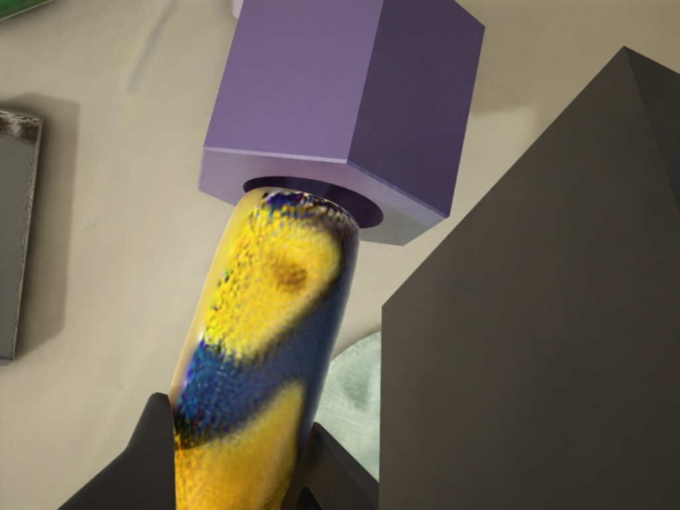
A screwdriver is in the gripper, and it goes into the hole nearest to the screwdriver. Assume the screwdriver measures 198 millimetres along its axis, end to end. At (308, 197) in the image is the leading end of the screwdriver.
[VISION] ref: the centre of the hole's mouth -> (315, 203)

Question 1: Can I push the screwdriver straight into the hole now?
Not yet. Tilt the screwdriver's tail end 4° right and 8° to the near side, pivoting on its leading end. Move the screwdriver 1.7 mm right and 7.7 mm to the far side. Then guide it straight in.

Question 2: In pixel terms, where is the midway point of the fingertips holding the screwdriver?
(228, 428)

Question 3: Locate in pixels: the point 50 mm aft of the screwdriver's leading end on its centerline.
(239, 423)

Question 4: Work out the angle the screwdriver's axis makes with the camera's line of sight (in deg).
81°

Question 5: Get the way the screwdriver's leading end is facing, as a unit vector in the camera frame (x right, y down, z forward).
[0.28, -0.95, 0.10]

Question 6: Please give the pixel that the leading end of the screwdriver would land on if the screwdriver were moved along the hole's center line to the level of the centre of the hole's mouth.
(309, 191)
